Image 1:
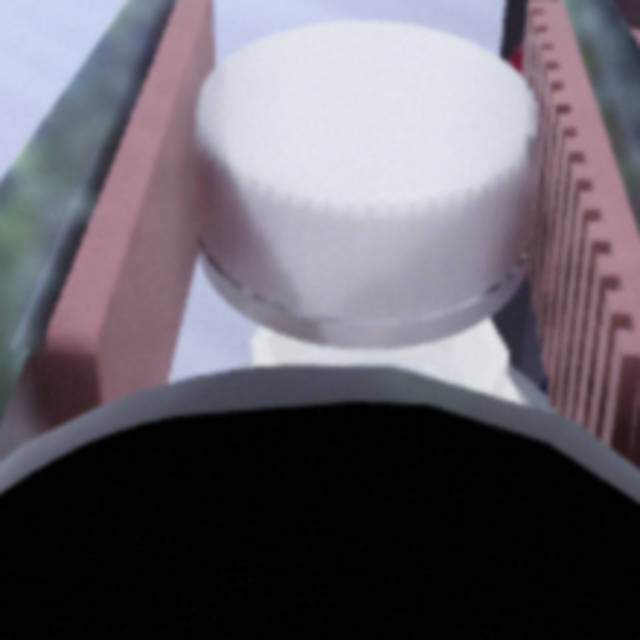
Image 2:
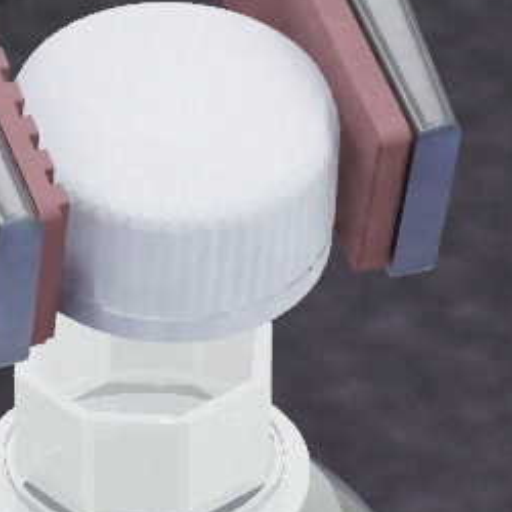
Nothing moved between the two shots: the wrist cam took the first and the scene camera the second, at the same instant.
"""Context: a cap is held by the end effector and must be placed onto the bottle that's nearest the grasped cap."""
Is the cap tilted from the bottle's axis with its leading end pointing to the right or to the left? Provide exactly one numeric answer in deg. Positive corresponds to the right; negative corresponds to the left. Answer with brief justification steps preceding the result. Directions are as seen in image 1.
Leading end at (362, 237)
10 mm back along its center line: (364, 146)
If it were straight, that would be at (362, 159)
The difference has a component of 1.9 px to the right
At about 11.52 px/mm, that's 1.9 / 11.52 = 0.2 mm
Its back end leans asin(0.2 / 10) = 1° that way, so its leading end points to the left
So: -1

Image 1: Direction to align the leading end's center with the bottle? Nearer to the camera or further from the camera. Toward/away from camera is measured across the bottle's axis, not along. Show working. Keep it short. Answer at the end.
Image 1: leading end at (362, 237), bottle at (378, 347)
Image 2: leading end at (166, 226), bottle at (143, 348)
Let g be the gap along the axis, d the offset away from image 1's camera, and s the offset to the right in image 1
s ≈ -1.7 mm
In image 1 it looks 9.9 mm out along the axis: 0.61 g + 0.79 d + 0.01 s = 9.9
In image 2 it looks 11.1 mm out along the axis: 0.82 g - 0.54 d - 0.21 s = 11.1
Solving: g = 14.2 mm, d = 1.6 mm
So: Nearer

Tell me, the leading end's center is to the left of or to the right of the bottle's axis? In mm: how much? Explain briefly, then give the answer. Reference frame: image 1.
Leading end at (362, 237), bottle at (378, 347)
Gap along the axis ≈ 14.2 mm
Pushed straight on, it lands at (361, 334)
Its miss has a component of 17.4 px to the left
Scale that way ≈ 10.18 px/mm
Offset = 17.4 / 10.18 = 1.7 mm
So: Left, 1.7 mm

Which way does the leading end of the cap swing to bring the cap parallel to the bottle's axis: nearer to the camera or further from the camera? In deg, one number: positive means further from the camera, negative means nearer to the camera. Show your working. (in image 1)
If it were straight, the cap would be seen about 42° from end-on
It's seen about 52° from end-on
Its back end leans 52 - 42 = 10° further from the camera, so its leading end points nearer to the camera
So: 10
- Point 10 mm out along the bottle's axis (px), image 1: (380, 280)
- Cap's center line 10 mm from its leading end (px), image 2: (171, 146)
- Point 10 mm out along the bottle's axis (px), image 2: (142, 259)
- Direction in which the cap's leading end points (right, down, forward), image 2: [-0.02, 0.71, 0.71]
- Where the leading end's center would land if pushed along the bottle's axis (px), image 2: (166, 353)

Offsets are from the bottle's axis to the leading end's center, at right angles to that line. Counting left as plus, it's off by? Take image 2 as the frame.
-2.2 mm

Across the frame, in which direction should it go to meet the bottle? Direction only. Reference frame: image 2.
left
